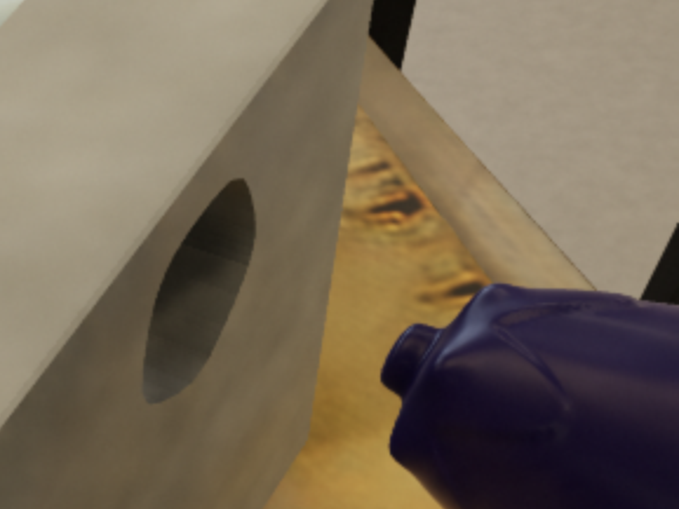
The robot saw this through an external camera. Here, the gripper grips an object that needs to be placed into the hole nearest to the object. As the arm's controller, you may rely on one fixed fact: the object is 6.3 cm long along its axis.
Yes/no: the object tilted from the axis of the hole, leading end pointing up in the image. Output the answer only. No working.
yes
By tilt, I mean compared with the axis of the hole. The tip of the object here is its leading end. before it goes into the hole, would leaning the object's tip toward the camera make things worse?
yes
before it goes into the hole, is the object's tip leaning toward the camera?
yes
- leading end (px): [390, 350]
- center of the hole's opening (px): [200, 297]
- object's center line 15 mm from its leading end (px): [536, 415]
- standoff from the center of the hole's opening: 21.5 mm
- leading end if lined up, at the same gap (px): [387, 363]
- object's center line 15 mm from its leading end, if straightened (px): [542, 402]
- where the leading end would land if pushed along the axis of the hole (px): [201, 284]
